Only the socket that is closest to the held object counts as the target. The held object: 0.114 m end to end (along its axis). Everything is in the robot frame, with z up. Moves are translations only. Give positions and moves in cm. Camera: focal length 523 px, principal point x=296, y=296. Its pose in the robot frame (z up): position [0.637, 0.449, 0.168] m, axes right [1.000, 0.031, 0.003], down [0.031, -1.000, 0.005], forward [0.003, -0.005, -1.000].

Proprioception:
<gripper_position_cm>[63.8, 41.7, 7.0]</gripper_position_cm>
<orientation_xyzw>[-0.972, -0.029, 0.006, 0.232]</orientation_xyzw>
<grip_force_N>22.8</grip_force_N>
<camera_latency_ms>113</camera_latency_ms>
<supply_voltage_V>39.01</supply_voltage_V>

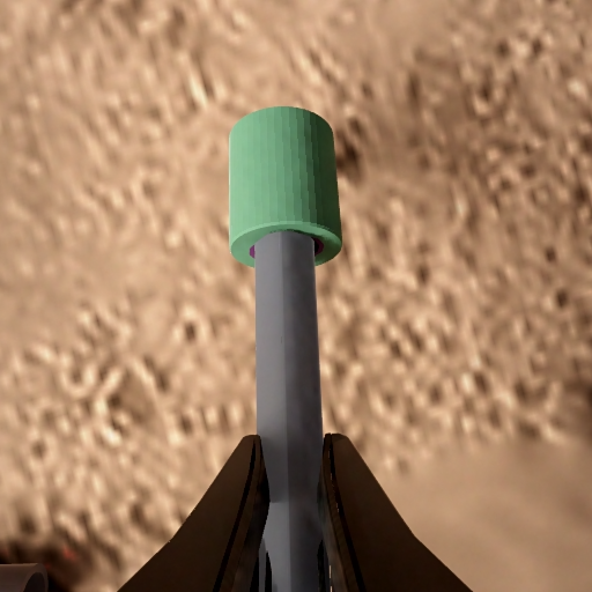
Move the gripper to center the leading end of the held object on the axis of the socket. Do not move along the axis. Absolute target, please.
[63.8, 41.6, 6.6]

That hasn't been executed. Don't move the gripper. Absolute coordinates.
[63.8, 41.7, 7.0]
